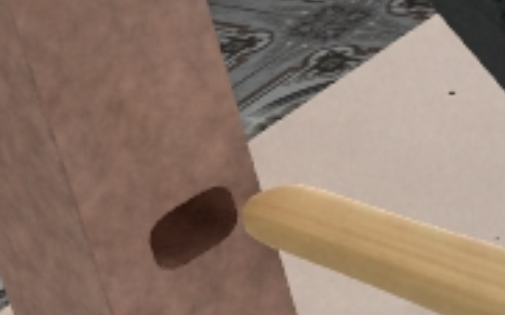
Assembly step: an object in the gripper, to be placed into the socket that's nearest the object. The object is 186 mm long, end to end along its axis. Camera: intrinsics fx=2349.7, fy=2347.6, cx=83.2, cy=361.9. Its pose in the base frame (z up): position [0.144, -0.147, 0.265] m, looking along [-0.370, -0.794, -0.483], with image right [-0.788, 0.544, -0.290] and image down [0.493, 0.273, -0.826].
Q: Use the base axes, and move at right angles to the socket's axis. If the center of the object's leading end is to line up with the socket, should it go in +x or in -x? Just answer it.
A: +x

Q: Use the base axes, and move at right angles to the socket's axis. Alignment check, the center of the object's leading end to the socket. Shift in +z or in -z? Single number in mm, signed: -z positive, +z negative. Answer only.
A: +2.1

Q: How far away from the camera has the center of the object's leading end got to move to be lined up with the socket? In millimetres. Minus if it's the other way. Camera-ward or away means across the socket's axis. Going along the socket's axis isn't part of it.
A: -2.6

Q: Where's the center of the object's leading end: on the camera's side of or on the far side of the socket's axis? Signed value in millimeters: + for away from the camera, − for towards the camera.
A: +2.6

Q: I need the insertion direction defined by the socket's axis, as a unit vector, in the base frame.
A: [0.00, -1.00, 0.00]

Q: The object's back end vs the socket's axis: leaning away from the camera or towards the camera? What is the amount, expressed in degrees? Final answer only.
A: 0.9° away

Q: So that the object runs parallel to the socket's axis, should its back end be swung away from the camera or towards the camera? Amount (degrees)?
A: 0.9° towards

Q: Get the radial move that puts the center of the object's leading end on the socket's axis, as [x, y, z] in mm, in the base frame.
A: [5.8, 0.0, -2.1]

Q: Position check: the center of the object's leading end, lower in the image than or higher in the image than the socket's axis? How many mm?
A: 5.6 mm higher

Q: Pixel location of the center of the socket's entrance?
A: [193, 228]

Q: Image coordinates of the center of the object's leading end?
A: [256, 203]

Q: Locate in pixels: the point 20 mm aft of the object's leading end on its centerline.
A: [361, 241]

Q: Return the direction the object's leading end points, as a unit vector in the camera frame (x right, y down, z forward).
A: [-0.56, -0.27, 0.78]

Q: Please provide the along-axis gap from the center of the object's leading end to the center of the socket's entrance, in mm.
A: 6.7

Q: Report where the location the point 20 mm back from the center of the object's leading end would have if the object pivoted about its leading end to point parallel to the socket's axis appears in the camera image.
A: [359, 241]

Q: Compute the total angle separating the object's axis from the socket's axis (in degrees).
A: 0.9
